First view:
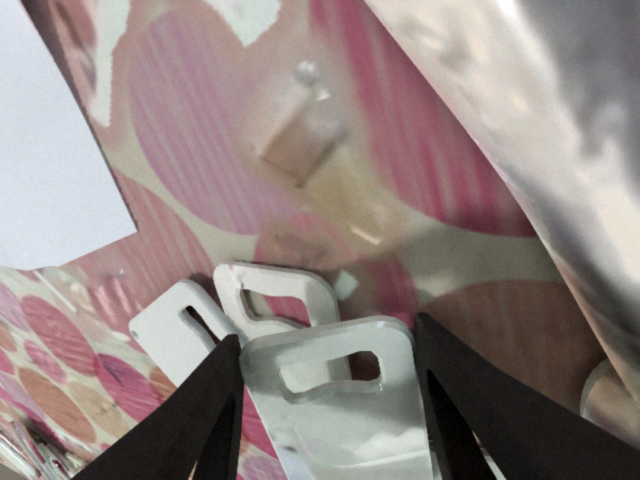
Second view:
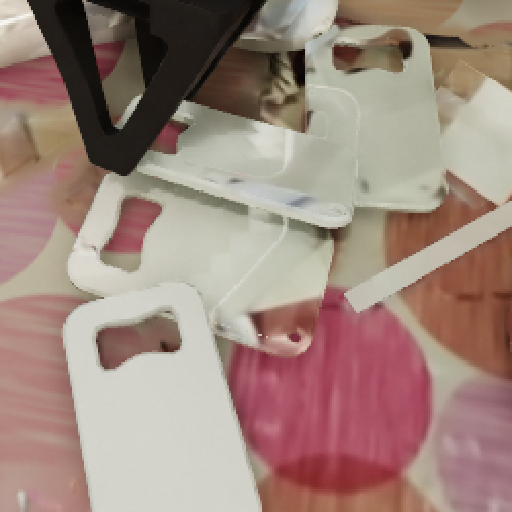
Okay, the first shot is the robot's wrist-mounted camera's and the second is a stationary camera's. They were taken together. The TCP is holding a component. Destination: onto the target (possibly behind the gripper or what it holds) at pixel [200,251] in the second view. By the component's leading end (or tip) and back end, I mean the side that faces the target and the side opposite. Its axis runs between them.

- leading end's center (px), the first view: [345, 420]
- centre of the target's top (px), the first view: [287, 364]
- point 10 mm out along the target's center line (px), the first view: [273, 384]
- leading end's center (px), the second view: [232, 159]
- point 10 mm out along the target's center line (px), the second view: [200, 238]
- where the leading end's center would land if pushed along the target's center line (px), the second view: [231, 179]
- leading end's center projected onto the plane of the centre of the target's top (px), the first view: [361, 388]
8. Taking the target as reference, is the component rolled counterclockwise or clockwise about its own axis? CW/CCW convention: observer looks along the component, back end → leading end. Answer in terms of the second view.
counterclockwise
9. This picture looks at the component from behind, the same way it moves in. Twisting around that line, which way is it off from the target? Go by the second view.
Counterclockwise.
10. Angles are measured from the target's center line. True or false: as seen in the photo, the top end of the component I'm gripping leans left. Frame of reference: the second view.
False
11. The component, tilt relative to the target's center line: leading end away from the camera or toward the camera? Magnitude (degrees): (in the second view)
toward, 26.1°
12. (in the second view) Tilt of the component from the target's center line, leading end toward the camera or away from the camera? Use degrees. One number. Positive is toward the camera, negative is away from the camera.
26.1
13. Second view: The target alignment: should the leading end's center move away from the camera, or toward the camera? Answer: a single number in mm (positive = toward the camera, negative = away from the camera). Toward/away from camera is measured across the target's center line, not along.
27.9
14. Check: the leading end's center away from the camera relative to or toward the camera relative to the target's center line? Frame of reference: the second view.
away
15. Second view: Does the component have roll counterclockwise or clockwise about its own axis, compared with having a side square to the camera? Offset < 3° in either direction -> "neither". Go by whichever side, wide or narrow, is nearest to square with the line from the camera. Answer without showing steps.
clockwise
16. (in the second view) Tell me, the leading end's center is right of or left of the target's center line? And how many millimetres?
right, 10.1 mm
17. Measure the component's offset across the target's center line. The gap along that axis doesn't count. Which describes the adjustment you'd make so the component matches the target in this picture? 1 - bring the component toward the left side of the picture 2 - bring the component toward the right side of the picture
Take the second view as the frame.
1
